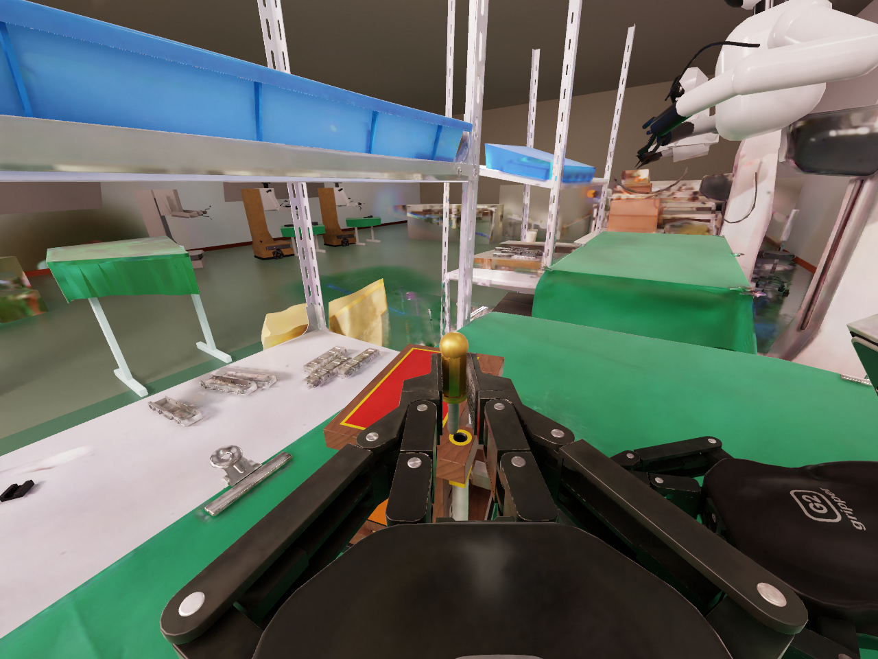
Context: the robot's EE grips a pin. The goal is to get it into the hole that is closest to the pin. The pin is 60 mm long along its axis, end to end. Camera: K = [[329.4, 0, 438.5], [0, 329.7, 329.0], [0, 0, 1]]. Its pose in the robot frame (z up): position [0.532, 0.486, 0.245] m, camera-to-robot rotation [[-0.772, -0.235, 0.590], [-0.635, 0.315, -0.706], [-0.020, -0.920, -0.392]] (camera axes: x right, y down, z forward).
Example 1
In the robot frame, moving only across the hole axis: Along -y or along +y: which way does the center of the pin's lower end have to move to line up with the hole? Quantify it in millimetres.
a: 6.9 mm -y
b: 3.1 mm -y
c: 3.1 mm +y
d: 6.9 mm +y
a

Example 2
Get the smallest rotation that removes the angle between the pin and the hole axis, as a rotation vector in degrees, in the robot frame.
[1, 1, 0]

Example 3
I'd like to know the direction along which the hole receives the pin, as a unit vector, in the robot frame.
[0.00, 0.00, -1.00]

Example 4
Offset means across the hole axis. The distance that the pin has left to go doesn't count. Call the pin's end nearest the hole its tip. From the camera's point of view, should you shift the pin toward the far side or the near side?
The far side

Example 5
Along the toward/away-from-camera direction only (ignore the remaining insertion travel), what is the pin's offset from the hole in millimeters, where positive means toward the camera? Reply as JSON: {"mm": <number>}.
{"mm": 5.6}

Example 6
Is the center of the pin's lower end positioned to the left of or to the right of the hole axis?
left

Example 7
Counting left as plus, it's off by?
4.1 mm

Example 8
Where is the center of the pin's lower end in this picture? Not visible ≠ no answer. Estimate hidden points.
[453, 432]

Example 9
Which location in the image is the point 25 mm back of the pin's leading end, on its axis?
[453, 394]

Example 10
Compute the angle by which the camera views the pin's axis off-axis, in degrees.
48.1°

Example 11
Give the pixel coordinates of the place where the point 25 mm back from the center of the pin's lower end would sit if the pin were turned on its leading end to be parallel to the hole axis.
[452, 393]

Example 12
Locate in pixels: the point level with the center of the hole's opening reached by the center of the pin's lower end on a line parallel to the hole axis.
[453, 444]

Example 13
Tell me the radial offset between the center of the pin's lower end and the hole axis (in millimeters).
6.9 mm
